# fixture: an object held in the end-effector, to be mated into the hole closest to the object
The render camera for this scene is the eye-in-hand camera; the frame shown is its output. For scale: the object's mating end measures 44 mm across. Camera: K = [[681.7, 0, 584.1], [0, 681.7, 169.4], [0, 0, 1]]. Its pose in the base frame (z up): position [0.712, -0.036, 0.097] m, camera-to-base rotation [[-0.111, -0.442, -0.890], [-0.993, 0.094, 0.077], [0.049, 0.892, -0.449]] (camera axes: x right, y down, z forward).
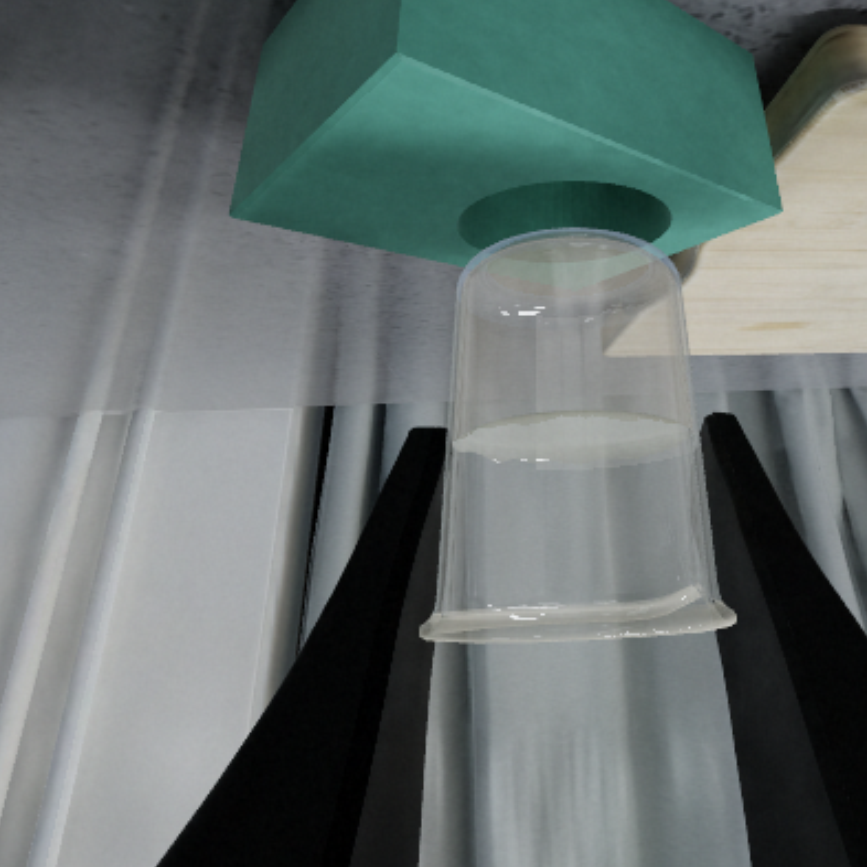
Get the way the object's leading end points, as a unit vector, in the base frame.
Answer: [-0.08, 0.00, -1.00]

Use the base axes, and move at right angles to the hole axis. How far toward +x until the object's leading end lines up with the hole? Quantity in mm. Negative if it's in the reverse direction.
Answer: -4.8

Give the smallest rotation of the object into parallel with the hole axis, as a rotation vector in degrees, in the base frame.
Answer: [0, -5, 0]

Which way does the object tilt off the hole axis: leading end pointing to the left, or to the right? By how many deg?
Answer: 1 deg right

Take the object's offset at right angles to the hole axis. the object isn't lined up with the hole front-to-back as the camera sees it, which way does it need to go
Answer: back, away from the camera

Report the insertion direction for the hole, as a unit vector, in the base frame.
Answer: [0.00, 0.00, -1.00]

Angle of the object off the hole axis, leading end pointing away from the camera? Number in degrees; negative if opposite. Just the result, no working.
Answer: 5

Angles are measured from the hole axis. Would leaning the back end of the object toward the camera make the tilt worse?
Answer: Yes

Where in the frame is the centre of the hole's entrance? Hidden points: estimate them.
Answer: (565, 227)

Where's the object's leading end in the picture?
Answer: (568, 267)

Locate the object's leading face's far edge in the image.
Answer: (569, 302)

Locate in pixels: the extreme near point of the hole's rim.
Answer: (563, 181)

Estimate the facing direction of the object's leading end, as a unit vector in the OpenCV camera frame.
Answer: [-0.04, -0.85, 0.52]

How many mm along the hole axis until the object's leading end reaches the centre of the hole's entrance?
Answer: 10.6 mm

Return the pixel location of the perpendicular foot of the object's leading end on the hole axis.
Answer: (567, 274)

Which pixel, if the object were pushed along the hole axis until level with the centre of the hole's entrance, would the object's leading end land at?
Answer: (566, 218)

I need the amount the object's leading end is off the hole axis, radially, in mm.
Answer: 4.9
